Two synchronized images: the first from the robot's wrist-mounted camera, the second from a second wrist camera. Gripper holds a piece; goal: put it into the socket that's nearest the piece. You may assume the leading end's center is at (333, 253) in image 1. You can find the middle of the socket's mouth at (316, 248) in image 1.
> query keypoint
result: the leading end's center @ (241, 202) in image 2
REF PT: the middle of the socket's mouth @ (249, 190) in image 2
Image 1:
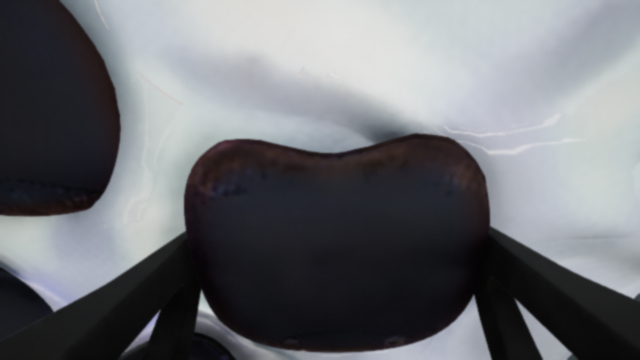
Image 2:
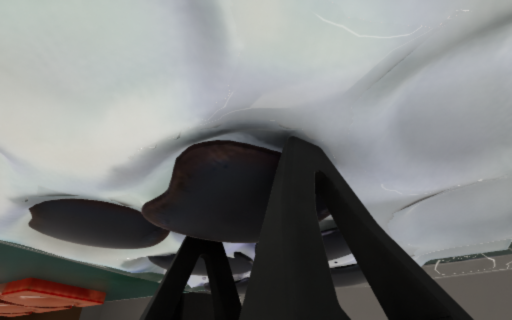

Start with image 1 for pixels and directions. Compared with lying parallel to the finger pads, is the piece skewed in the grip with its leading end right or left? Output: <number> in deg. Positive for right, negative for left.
2

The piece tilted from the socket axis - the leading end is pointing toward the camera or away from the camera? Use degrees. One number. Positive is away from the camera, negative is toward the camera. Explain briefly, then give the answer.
Leading end at (333, 253)
10 mm back along its center line: (333, 281)
If it were straight, that would be at (333, 280)
The difference has a component of 0.6 px away from the camera
At about 2.87 px/mm, that's 0.6 / 2.87 = 0.2 mm
Its rear end leans asin(0.2 / 10) = 1° that way, so its leading end points toward the camera
So: -1

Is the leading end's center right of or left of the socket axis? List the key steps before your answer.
Leading end at (333, 253), socket at (316, 248)
Gap along the axis ≈ 10.7 mm
Pushed straight in, it lands at (334, 227)
Its miss has a component of 17.2 px right
Scale that way ≈ 3.38 px/mm
Offset = 17.2 / 3.38 = 5.1 mm
So: right

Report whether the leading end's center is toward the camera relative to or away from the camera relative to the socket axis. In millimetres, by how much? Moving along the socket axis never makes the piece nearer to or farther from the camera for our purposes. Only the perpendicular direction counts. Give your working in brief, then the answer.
Image 1: leading end at (333, 253), socket at (316, 248)
Image 2: leading end at (241, 202), socket at (249, 190)
Let g be the gap along the axis, d the offset away from image 1's camera, and s the offset to the right in image 1
s ≈ 5.1 mm
In image 1 it looks 0.9 mm out along the axis: 0.67 g + 0.74 d - 0.02 s = 0.9
In image 2 it looks -3.5 mm across the axis (right is positive): 0.8 d + 0.6 s = -3.5
Solving: g = 10.6 mm, d = -8.2 mm
So: toward, 8.2 mm

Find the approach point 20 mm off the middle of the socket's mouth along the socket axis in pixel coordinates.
(312, 299)

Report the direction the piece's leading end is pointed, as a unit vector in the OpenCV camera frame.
[0.03, -0.56, 0.83]

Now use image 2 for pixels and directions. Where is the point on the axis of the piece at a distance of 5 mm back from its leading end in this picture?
(241, 213)

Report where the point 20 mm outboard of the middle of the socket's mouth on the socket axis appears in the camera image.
(250, 231)

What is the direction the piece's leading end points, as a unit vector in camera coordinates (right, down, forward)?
[-0.05, -0.82, 0.57]

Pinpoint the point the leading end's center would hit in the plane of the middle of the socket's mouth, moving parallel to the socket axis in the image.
(241, 181)
